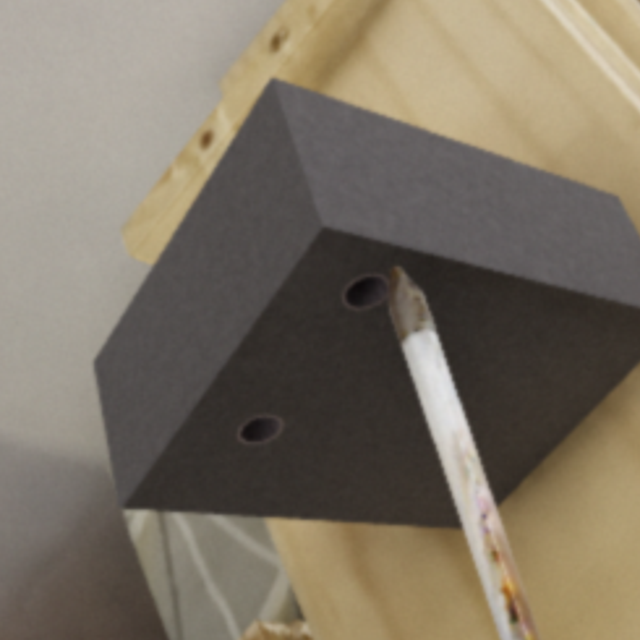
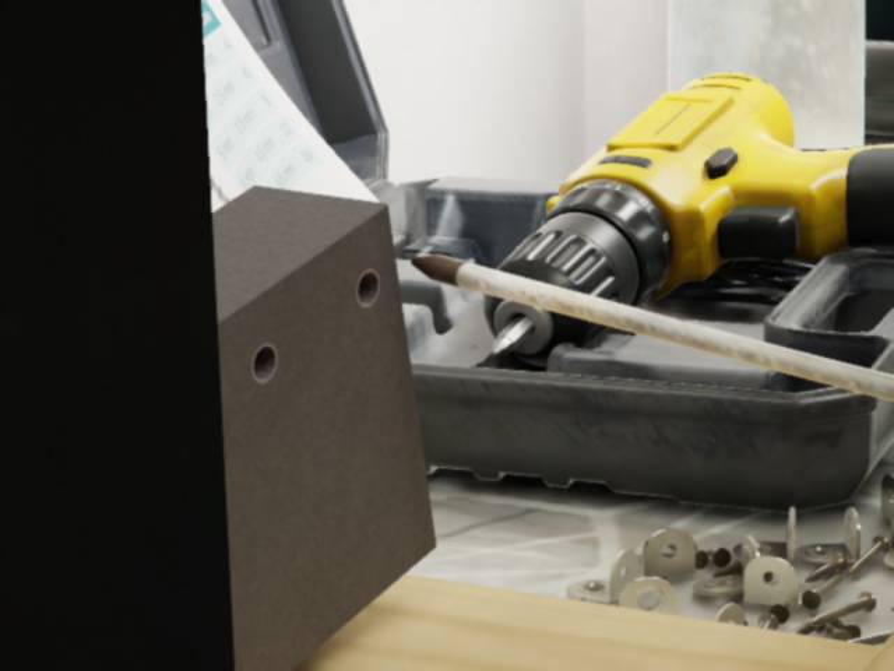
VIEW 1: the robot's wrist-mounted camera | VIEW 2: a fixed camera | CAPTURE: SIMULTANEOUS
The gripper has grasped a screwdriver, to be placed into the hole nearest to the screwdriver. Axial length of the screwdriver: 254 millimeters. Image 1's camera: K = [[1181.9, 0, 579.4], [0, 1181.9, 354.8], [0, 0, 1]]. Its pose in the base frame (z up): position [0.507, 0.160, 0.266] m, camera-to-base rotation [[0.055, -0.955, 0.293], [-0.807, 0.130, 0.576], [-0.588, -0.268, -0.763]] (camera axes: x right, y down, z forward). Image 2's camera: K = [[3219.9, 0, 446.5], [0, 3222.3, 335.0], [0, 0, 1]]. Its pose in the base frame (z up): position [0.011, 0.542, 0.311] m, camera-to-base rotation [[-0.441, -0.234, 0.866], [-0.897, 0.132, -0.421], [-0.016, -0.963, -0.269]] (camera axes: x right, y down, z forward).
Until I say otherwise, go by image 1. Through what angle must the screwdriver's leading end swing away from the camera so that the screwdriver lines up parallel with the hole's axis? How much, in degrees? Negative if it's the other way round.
5

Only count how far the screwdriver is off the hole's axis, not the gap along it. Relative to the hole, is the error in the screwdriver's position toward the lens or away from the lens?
Toward the lens

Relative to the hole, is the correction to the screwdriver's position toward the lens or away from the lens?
Away from the lens
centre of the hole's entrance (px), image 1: (366, 292)
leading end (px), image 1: (394, 269)
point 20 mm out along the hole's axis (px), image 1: (402, 394)
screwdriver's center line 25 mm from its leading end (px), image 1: (447, 412)
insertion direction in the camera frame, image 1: [-0.36, -0.76, 0.54]
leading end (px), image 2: (412, 261)
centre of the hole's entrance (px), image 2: (368, 288)
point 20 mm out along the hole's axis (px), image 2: (453, 301)
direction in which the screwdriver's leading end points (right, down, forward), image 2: [-0.80, -0.21, 0.56]
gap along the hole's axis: 5 mm
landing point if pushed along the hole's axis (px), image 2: (393, 258)
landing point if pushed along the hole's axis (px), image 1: (386, 246)

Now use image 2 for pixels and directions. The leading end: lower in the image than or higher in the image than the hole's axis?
higher

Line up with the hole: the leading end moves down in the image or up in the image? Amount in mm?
7 mm down

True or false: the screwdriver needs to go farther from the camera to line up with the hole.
False

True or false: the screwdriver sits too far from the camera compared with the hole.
True
